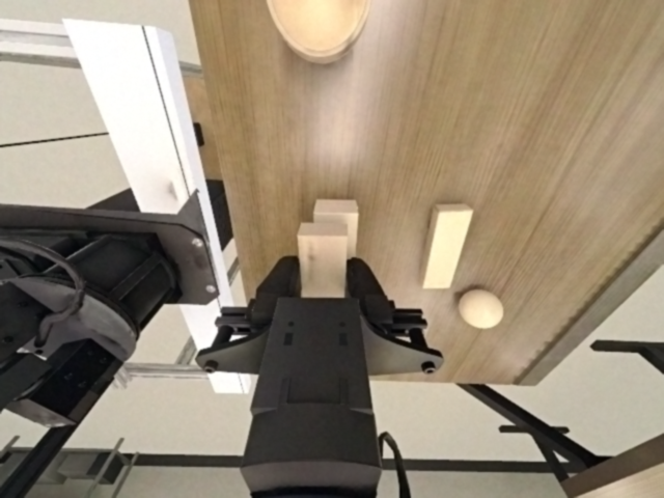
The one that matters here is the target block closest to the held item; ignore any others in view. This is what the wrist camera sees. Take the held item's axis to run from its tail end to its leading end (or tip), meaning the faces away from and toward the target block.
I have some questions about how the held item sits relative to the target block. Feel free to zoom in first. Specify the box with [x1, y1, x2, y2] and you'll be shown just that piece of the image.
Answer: [260, 170, 400, 310]
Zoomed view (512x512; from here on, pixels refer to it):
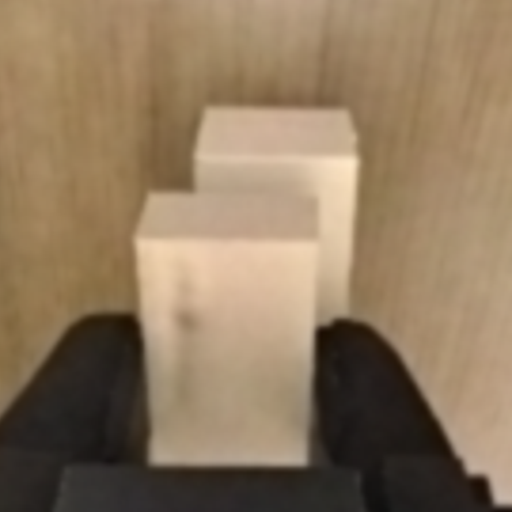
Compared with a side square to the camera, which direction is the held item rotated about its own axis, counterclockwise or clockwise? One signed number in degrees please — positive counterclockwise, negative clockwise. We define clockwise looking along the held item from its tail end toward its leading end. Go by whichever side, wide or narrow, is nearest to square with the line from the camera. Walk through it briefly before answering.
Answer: Across its leading end, its midline runs from (154, 338) to (309, 341)
Square to the camera, that would run from (154, 335) to (309, 344)
So it's rolled about 2° counterclockwise
Answer: 2
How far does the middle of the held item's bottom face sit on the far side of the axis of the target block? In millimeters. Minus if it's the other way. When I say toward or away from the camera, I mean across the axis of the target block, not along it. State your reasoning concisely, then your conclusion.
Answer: Leading end at (232, 340), target block at (274, 298)
Gap along the axis ≈ 15.6 mm
Pushed straight on, it lands at (234, 292)
Its miss has a component of 4.9 px closer to the camera
Scale that way ≈ 4.17 px/mm
Offset = 4.9 / 4.17 = 1.2 mm
Answer: -1.2
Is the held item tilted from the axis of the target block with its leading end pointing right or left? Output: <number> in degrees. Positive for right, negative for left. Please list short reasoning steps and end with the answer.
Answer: Leading end at (232, 340)
10 mm back along its center line: (230, 374)
If it were straight, that would be at (230, 374)
The difference has a component of 0.4 px left
At about 5.75 px/mm, that's 0.4 / 5.75 = 0.1 mm
Its tail end leans asin(0.1 / 10) = 1° that way, so its leading end points right
Answer: 1
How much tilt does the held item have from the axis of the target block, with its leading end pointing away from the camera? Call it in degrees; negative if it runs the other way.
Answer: 0
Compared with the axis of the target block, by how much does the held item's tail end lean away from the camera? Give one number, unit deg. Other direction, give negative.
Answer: 0
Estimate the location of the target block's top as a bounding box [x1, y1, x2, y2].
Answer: [191, 156, 360, 413]
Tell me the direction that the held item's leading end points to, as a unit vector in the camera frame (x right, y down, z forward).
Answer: [0.00, -0.56, 0.83]
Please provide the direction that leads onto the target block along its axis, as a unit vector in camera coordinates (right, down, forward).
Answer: [0.00, -0.55, 0.83]
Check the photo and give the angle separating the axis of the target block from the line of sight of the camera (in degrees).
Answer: 34°
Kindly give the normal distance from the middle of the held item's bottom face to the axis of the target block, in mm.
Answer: 8.1 mm
